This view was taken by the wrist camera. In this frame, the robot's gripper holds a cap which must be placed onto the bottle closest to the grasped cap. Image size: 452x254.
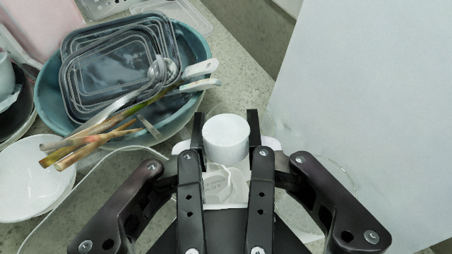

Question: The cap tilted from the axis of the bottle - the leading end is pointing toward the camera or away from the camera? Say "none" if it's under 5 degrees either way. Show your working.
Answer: Leading end at [227, 146]
10 mm back along its center line: [226, 136]
If it were straight, that would be at [226, 139]
The difference has a component of 2.7 px away from the camera
At about 1.34 px/mm, that's 2.7 / 1.34 = 2.0 mm
Its top leans asin(2.0 / 10) = 12° that way, so its leading end points toward the camera
Answer: toward
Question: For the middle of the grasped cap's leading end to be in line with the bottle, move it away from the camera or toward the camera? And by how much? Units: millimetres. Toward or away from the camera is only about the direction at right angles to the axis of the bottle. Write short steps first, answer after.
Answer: Leading end at [227, 146], bottle at [212, 178]
Gap along the axis ≈ 11.2 mm
Pushed straight on, it lands at [227, 155]
Its miss has a component of 20.7 px away from the camera
Scale that way ≈ 1.34 px/mm
Offset = 20.7 / 1.34 = 15.4 mm
Answer: 15.4 mm toward
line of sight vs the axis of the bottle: 24 degrees
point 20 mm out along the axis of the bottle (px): [209, 164]
